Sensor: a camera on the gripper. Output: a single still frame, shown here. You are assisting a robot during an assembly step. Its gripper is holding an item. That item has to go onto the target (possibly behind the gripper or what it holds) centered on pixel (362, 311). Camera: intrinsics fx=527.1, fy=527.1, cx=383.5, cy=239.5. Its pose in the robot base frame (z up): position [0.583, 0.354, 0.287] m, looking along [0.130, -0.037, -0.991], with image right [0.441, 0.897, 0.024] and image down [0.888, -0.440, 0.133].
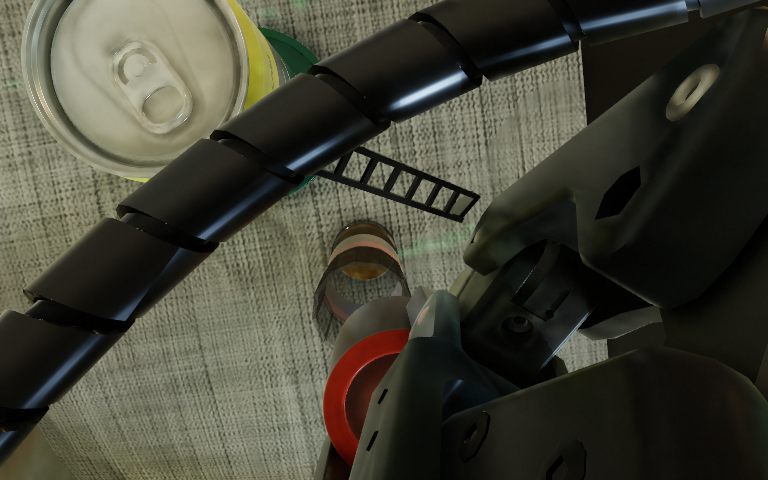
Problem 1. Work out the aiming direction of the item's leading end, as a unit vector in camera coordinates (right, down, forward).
[0.00, -0.07, 1.00]

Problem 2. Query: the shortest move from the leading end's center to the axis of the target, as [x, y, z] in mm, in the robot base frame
[-14.8, -4.5, 0.0]

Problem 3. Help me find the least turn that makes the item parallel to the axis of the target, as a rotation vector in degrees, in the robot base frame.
[1, 4, 0]

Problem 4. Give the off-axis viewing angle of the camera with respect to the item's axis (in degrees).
17

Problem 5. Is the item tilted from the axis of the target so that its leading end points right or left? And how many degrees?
1 deg right

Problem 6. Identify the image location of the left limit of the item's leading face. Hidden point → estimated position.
(333, 361)

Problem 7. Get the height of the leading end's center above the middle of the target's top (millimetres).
12.6

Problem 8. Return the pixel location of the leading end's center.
(397, 358)

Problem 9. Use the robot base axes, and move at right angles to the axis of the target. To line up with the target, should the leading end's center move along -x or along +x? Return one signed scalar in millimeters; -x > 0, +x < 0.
14.8

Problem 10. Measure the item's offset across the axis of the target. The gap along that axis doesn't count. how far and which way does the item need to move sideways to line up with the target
10.0 mm left

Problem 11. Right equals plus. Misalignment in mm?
10.0 mm

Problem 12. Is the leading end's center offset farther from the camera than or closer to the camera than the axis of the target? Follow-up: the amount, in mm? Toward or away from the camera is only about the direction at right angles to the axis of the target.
11.7 mm farther

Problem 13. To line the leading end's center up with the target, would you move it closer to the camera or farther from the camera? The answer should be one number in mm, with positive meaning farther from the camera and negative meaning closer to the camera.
-11.7

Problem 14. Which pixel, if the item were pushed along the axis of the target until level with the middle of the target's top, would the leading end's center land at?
(395, 344)

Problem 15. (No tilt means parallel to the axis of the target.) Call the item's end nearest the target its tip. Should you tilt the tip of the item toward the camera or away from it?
toward

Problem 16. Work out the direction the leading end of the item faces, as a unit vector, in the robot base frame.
[0.07, -0.01, -1.00]
